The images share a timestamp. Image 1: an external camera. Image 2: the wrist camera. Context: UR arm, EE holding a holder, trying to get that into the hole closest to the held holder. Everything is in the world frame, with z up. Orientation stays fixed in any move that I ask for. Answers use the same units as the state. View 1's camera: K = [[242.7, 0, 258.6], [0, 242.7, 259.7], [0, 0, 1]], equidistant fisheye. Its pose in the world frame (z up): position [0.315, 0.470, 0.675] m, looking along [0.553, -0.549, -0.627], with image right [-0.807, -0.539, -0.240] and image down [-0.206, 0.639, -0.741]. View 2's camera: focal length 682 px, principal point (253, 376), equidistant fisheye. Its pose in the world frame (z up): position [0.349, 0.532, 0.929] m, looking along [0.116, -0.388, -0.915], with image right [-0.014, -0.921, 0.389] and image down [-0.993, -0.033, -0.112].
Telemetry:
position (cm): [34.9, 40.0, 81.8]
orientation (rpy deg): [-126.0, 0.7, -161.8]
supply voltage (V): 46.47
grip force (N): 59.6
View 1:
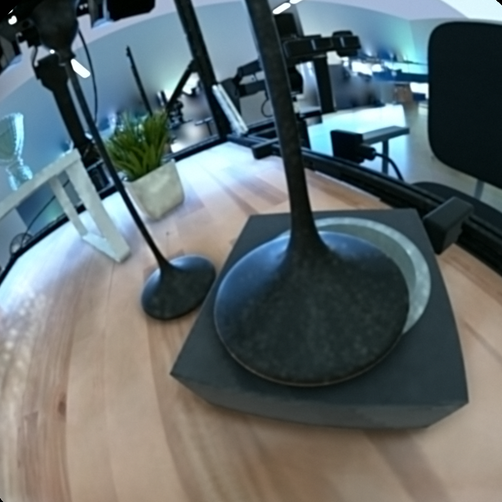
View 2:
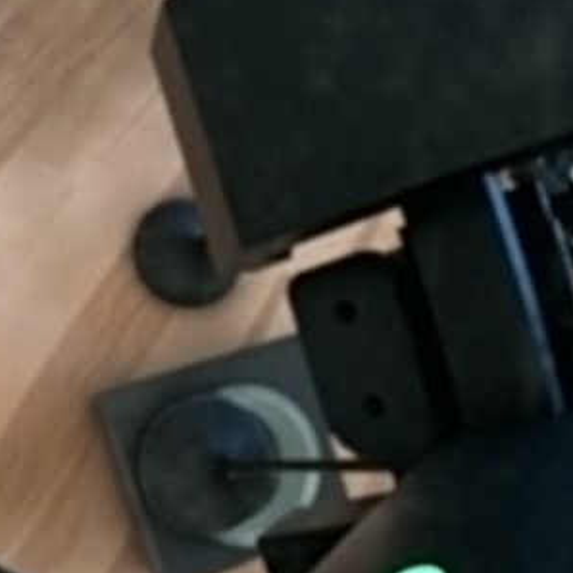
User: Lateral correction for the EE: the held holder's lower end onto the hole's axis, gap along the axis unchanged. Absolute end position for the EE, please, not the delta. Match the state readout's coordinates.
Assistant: [34.8, 37.3, 81.8]

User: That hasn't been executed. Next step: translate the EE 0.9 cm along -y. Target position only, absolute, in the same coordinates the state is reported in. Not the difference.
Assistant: [34.9, 39.1, 81.8]

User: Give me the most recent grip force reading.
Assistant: 59.6 N
